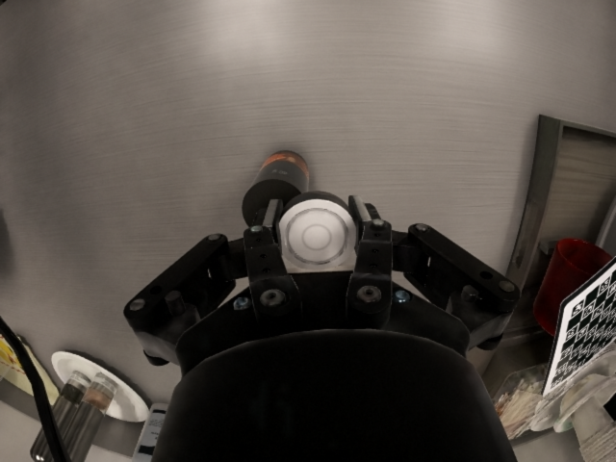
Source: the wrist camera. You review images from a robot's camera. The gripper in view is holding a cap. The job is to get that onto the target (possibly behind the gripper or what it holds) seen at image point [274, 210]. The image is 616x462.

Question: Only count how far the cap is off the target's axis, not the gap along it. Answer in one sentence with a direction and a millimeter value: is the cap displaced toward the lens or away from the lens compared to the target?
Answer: It is displaced 4.1 mm toward the lens.
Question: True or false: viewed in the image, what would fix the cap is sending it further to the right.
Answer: False
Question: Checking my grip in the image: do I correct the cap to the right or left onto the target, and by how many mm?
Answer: Left, 25.0 mm
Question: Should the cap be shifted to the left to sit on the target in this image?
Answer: Yes
